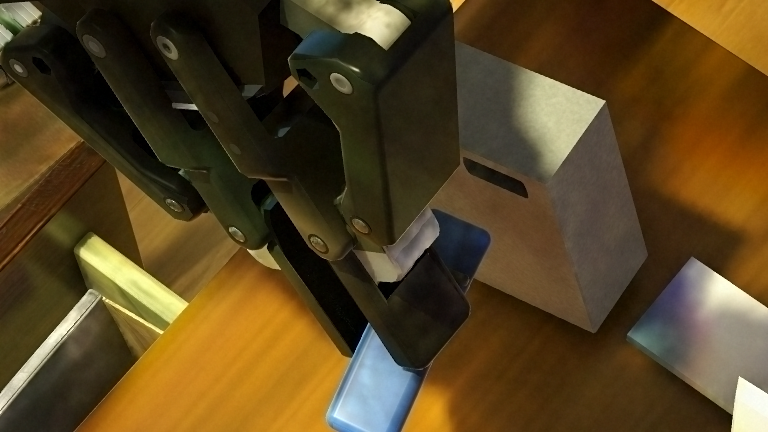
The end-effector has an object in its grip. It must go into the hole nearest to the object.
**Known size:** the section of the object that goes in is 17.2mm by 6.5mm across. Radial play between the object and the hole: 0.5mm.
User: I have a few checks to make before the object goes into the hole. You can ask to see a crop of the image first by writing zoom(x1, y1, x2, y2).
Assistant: zoom(270, 72, 630, 432)
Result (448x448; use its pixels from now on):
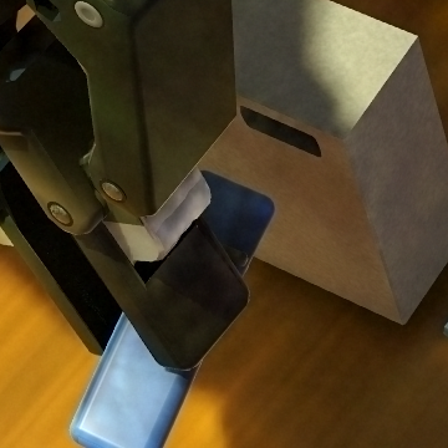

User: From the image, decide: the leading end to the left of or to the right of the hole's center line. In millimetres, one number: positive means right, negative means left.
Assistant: -0.4

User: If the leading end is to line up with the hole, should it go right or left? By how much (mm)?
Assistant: right, 0.4 mm
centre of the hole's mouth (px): (280, 131)

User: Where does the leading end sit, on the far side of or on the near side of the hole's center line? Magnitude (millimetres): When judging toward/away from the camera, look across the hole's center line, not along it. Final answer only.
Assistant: far side, 0.2 mm
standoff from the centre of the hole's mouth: 13.6 mm
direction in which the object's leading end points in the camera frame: [0.44, -0.86, 0.26]
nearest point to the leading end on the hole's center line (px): (240, 185)

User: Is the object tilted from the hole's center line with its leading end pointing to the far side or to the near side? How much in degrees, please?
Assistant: near side, 5 degrees

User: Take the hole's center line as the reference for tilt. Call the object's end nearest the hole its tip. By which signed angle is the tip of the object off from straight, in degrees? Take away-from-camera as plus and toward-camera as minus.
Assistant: -5°

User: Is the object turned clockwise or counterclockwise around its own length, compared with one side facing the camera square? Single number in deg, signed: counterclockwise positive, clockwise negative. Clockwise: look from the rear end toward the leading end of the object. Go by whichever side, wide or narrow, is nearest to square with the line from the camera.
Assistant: 12

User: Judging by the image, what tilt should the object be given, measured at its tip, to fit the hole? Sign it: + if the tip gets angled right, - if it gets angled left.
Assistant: 9°

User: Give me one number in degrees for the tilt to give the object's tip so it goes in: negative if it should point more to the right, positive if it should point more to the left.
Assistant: -9°
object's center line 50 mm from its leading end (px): (120, 419)
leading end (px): (238, 184)
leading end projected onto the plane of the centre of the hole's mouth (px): (278, 130)
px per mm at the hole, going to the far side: 2.1
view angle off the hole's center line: 67 degrees

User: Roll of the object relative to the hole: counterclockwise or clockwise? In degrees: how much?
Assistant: clockwise, 15 degrees

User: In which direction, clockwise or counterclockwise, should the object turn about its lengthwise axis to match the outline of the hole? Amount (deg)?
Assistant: counterclockwise, 15 degrees
